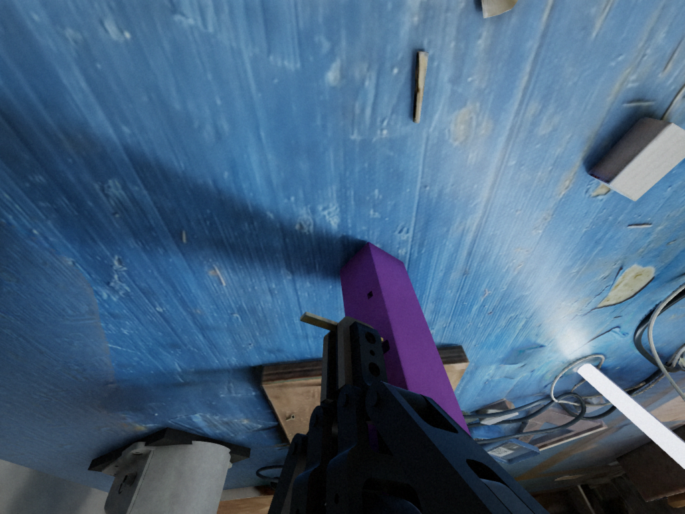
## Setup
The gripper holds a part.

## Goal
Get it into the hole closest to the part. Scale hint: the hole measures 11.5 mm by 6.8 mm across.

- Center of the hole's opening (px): (382, 349)
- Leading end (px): (380, 342)
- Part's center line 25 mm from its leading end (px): (345, 330)
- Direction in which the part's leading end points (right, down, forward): [0.83, 0.38, 0.41]

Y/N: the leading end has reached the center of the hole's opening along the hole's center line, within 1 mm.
Yes
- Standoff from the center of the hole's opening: 0.5 mm
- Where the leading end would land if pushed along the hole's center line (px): (381, 342)
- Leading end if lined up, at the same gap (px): (381, 348)
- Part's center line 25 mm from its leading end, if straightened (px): (347, 329)

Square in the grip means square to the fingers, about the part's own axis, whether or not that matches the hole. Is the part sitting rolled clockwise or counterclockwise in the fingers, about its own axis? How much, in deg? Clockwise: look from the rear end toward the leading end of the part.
Can't tell exactly from this view: somewhere between 28° clockwise and 0°. I'd look again from closer, or from another side.

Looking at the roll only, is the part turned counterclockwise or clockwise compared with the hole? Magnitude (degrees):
Hard to tell from this view: probably between 18° clockwise and 10° counterclockwise. I'd look again from closer, or from another side.

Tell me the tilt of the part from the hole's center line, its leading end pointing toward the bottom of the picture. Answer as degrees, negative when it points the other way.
-2

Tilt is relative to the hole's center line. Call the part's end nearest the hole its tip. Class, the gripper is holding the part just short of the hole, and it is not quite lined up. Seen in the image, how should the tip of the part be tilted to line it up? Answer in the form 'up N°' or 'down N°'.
down 2°

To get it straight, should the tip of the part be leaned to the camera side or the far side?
Lean it 4° to the far side.

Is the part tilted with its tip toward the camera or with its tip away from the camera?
It's tilted 4° with its tip toward the camera.

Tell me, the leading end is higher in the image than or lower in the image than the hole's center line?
Higher

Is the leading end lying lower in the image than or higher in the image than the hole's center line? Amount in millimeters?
3.3 mm higher

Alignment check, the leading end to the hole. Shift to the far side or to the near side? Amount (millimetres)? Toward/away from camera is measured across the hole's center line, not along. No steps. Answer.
2.1 mm to the near side
